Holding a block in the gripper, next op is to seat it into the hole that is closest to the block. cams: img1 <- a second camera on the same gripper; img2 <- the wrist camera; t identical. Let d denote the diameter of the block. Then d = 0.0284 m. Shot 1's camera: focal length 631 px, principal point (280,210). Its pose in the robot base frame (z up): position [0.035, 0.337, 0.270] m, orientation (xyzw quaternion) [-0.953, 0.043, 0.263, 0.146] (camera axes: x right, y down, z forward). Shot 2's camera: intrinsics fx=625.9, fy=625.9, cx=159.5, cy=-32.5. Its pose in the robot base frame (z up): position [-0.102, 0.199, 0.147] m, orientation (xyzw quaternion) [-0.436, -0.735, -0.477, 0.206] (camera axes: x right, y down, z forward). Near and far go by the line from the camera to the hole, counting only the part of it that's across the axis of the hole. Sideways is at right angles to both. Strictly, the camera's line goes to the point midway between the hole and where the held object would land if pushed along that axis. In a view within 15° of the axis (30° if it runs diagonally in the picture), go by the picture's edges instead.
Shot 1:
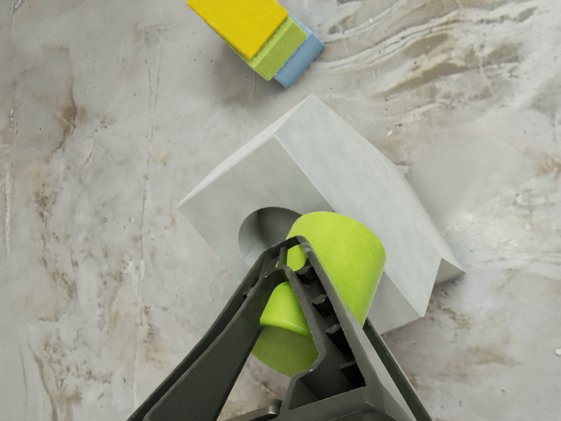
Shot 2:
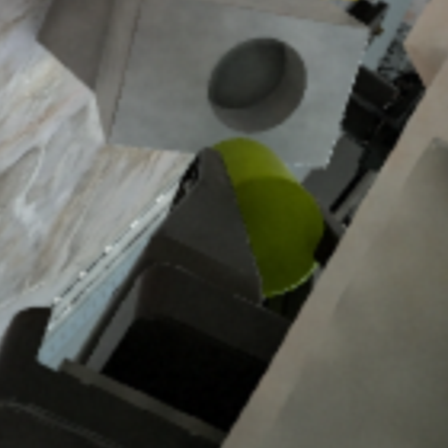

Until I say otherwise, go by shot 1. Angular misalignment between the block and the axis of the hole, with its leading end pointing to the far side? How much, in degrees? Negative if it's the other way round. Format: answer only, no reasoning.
-18
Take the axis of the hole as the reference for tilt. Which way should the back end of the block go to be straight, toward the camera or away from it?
Toward the camera, by 18°.
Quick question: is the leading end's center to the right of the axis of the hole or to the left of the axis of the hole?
right
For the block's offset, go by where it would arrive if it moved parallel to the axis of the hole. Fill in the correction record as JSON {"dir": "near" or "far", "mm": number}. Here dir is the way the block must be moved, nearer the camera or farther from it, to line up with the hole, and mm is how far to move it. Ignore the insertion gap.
{"dir": "far", "mm": 23}
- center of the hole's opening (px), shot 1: (283,249)
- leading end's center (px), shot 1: (339,243)
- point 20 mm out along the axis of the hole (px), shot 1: (259,285)
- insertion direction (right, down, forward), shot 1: [0.36, -0.49, 0.80]
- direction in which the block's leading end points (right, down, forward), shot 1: [0.38, -0.72, 0.58]
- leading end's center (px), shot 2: (238,185)
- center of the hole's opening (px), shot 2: (258,86)
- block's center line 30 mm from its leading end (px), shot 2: (260,224)
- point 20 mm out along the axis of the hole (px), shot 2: (283,117)
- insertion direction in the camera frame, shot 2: [-0.20, -0.26, 0.95]
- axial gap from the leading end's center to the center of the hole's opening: 12 mm
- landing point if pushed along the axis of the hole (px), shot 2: (226,162)
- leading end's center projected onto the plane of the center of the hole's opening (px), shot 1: (350,222)
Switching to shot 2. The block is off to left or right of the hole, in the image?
Left
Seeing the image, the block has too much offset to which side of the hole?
The left
